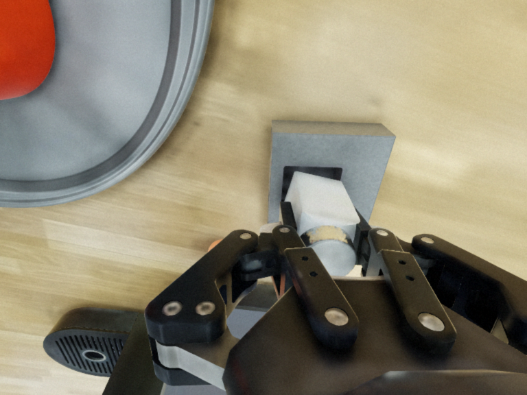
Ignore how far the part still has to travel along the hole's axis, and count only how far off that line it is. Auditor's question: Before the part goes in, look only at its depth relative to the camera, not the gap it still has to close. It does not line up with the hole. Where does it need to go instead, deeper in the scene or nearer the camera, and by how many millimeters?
Nearer the camera, 2.3 mm
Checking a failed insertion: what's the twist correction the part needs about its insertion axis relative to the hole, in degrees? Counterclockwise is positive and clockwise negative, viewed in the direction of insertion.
12°
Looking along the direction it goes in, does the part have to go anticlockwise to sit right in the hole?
Yes
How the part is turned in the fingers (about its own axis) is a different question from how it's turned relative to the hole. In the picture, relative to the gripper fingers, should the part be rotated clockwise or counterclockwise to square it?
It should be rotated counterclockwise.
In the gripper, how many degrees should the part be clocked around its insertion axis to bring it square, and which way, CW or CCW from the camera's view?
12° CCW
